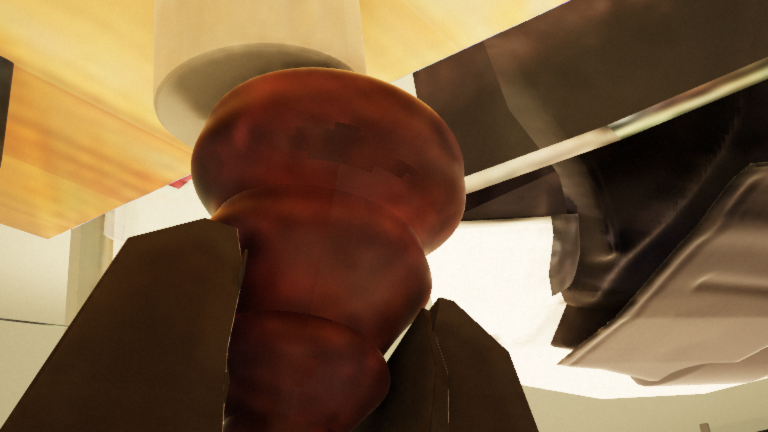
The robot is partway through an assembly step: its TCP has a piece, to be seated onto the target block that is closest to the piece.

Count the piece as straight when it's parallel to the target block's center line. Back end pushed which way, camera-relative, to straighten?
Away from the camera.
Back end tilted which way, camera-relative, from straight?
Toward the camera.
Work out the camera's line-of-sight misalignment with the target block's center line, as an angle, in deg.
57
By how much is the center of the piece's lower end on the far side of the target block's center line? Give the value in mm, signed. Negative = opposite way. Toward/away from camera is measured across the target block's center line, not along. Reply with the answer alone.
-4
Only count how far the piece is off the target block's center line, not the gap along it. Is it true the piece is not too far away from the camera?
Yes
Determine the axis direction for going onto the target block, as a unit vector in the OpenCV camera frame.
[-0.10, -0.90, 0.43]
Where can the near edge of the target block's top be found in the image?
x=254, y=45
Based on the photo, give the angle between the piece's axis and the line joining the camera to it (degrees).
54
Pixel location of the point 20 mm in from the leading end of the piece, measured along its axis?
x=311, y=277
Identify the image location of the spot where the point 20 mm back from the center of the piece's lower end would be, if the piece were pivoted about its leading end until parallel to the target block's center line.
x=350, y=285
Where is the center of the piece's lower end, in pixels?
x=337, y=138
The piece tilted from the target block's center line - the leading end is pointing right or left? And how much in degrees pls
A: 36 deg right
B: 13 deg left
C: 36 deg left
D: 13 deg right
D
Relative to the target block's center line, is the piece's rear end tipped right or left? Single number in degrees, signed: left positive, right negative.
13
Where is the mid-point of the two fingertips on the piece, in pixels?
x=306, y=321
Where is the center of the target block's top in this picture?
x=263, y=111
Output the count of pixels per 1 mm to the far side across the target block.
4.1
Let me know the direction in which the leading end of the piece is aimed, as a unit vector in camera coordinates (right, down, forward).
[0.12, -0.85, 0.52]
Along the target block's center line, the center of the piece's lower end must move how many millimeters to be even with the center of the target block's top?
7 mm
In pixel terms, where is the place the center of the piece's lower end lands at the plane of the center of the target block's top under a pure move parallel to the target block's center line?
x=333, y=89
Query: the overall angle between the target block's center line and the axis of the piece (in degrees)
14
